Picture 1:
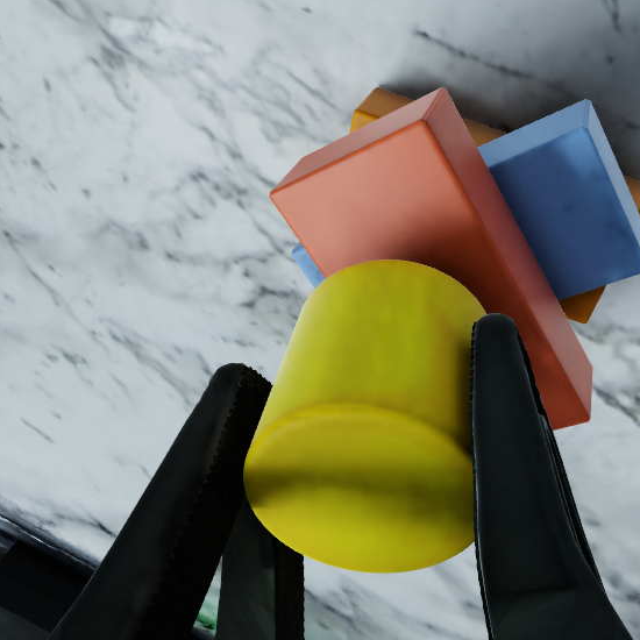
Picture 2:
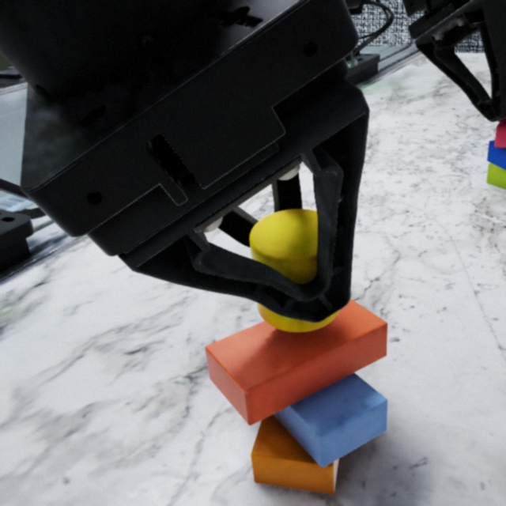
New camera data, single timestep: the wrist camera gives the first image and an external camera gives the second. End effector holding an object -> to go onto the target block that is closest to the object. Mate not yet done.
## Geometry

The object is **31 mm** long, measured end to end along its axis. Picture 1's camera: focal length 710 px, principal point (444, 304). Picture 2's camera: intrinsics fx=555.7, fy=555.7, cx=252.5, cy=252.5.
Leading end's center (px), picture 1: (396, 339)
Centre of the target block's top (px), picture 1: (437, 315)
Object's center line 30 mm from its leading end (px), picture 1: (368, 495)
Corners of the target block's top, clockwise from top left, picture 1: (264, 194), (424, 116), (593, 423), (447, 458)
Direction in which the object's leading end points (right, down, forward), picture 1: [0.05, -0.57, 0.82]
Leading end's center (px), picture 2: (298, 303)
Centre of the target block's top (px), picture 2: (296, 334)
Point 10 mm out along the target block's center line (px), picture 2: (295, 311)
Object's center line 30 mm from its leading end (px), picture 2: (295, 234)
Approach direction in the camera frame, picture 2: [0.09, 0.88, 0.47]
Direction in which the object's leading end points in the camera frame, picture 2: [0.09, 0.80, 0.59]
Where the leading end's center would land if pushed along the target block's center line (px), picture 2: (300, 326)
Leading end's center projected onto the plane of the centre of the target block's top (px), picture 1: (411, 303)
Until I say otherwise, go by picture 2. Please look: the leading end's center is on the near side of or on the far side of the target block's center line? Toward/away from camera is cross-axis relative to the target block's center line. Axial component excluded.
Far side
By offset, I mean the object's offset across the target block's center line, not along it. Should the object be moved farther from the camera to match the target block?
No
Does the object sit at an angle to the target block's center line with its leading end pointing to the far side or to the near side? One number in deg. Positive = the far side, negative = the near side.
8
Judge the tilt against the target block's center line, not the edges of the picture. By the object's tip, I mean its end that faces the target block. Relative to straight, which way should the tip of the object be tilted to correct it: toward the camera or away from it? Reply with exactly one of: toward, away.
toward
